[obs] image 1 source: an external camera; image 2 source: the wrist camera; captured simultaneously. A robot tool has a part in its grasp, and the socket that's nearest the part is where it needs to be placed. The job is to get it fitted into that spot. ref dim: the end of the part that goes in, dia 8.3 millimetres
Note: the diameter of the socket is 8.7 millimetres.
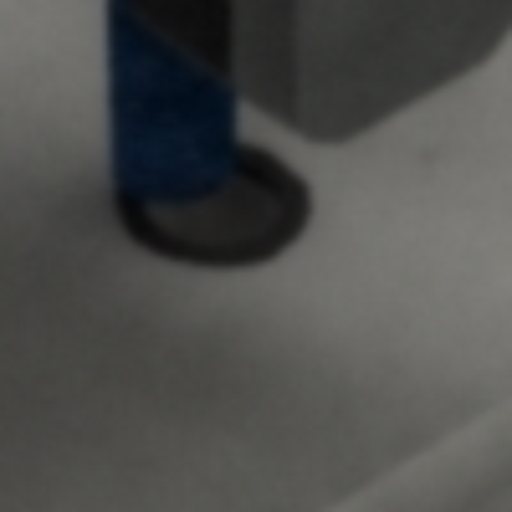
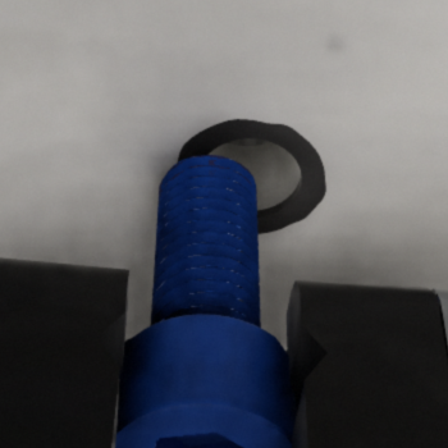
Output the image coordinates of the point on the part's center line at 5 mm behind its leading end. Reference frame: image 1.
(173, 105)

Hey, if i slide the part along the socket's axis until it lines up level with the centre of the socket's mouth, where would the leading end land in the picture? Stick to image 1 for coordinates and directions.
(173, 178)

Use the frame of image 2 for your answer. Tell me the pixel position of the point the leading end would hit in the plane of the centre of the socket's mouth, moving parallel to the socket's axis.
(208, 180)

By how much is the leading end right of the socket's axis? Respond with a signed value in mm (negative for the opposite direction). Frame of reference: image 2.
-3.5

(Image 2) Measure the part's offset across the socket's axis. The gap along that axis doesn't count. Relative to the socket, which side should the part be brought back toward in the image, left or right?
Right

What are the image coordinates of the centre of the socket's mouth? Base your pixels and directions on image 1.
(212, 201)

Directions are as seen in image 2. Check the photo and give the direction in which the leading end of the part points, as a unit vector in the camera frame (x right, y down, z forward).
[0.00, -0.60, 0.80]

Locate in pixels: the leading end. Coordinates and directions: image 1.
(173, 166)

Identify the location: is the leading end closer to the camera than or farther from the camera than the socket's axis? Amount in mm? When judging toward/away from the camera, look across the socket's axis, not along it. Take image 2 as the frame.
0.1 mm farther

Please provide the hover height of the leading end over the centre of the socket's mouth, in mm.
1.0

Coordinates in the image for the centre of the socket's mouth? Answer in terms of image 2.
(249, 179)

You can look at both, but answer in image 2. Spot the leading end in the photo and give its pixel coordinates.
(208, 188)

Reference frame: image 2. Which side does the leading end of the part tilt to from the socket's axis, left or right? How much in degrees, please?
0 deg

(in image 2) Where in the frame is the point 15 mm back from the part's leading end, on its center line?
(204, 318)
